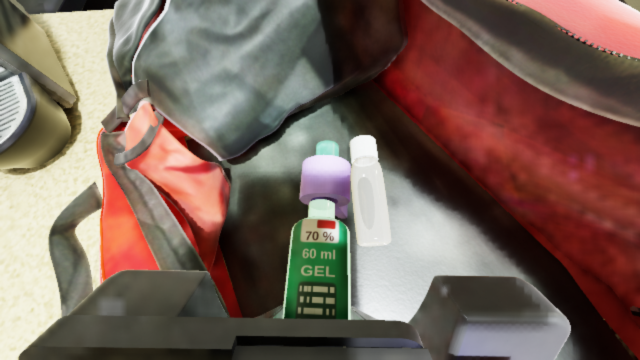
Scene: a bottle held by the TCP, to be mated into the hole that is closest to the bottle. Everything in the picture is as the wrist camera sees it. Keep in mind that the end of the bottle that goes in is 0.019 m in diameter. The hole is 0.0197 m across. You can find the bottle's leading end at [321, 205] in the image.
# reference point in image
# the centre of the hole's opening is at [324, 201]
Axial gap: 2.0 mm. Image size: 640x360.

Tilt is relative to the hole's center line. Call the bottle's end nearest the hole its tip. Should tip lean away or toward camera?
toward
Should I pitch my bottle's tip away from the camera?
No.
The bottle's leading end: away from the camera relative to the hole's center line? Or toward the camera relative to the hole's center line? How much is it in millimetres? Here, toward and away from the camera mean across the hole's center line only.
Unclear from this view: probably between 0.0 mm and 11.0 mm away. I'd look again from closer, or from another side.
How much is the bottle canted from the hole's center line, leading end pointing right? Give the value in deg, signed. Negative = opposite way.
-0.5
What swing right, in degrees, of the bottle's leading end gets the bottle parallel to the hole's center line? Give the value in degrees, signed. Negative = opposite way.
0.5
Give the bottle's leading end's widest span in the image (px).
26 px
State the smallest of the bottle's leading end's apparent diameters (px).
11 px
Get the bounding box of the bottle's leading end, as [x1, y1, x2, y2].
[308, 199, 335, 210]
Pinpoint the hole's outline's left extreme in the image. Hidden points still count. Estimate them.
[310, 200]
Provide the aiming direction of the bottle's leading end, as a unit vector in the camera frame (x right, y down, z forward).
[0.05, -0.86, 0.51]
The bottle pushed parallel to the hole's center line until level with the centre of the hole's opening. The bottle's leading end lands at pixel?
[322, 202]
